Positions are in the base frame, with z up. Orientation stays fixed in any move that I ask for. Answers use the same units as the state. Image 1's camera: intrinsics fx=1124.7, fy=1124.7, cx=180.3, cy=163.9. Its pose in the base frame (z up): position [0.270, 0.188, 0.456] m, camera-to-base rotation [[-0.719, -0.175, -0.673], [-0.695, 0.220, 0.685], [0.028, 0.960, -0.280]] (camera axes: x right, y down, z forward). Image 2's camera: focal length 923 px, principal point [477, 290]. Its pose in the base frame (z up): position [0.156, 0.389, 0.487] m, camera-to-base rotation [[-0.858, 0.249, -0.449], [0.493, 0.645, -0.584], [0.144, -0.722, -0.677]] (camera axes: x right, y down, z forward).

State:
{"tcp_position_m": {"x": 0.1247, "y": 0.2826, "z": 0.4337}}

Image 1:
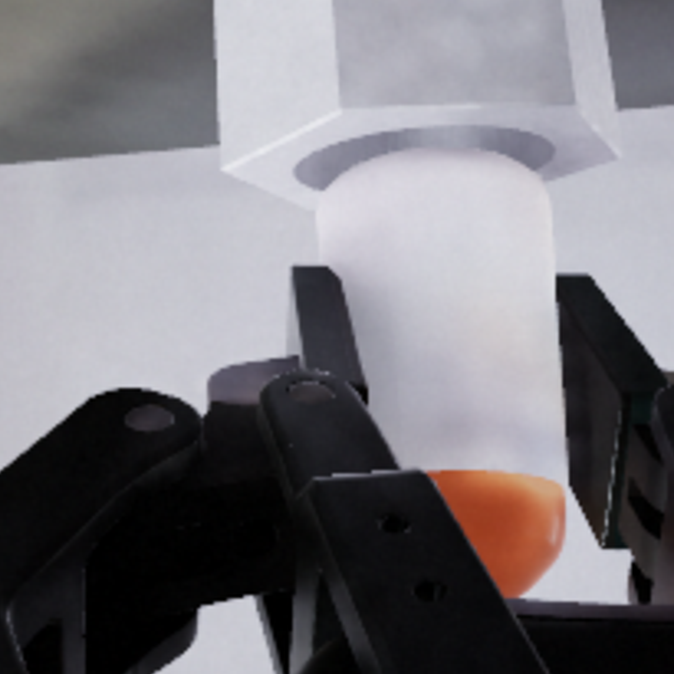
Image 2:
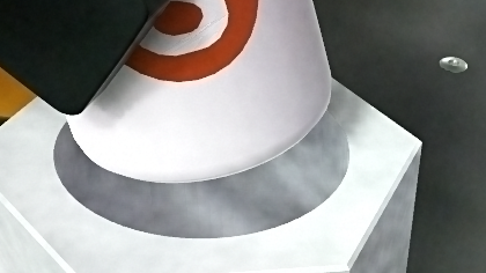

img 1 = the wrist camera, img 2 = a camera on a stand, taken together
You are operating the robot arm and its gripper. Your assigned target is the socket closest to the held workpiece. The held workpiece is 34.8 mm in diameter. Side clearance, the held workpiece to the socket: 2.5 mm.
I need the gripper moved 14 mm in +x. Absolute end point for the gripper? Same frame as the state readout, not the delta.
{"x": 0.1387, "y": 0.2826, "z": 0.4337}
